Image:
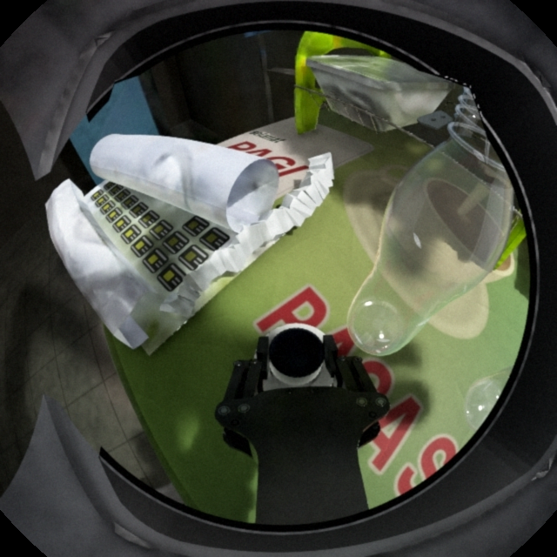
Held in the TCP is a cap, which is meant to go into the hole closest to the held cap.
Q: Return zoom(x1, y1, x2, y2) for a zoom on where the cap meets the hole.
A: zoom(260, 290, 360, 390)
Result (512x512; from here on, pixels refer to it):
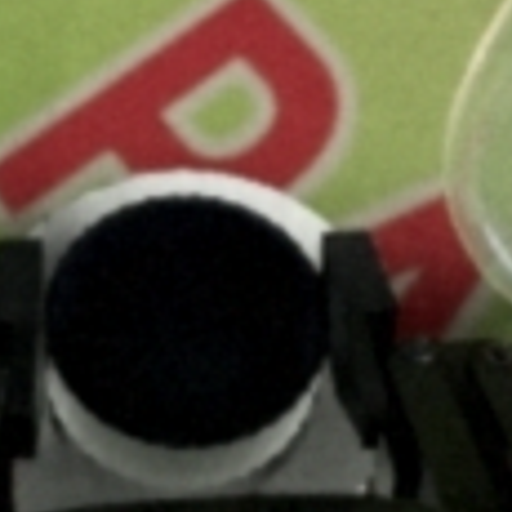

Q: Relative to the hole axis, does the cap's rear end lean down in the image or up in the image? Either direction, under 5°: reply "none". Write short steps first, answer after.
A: Bottom at [180, 367]
10 mm back along its center line: [184, 340]
If it were straight, that would be at [180, 352]
The difference has a component of 12.5 px up in the image
At about 6.67 px/mm, that's 12.5 / 6.67 = 1.9 mm
Its rear end leans asin(1.9 / 10) = 11° that way, so its bottom points down in the image
Answer: Up

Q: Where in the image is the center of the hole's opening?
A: [181, 370]

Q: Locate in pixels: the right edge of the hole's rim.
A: [322, 365]

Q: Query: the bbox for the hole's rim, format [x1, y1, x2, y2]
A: [41, 239, 321, 508]

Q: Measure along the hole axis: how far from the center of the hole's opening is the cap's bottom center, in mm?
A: Unclear when looking along the axis: roughly 0 to 16 mm. A side view would help.

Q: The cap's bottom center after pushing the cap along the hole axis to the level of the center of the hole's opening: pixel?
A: [180, 375]

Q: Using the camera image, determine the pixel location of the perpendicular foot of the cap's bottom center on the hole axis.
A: [182, 362]
